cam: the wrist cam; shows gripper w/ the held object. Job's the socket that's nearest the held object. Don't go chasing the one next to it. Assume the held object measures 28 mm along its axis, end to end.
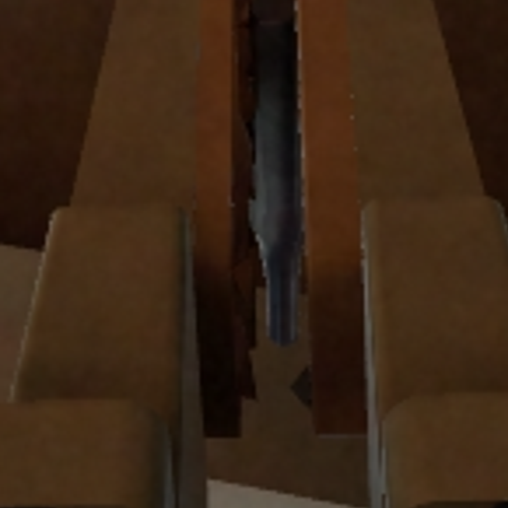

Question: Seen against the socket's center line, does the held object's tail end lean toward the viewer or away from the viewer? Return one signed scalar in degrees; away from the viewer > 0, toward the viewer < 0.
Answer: 1
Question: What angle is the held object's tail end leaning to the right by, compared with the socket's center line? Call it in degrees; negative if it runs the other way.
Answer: 0
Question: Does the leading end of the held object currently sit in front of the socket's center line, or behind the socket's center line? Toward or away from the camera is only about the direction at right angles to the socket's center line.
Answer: In front
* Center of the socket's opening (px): (329, 387)
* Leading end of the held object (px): (284, 338)
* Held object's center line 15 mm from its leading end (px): (279, 167)
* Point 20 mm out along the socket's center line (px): (323, 166)
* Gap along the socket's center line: 6.4 mm
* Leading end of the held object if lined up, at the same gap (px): (327, 319)
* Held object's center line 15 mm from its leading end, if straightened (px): (277, 168)
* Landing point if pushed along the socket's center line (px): (286, 406)
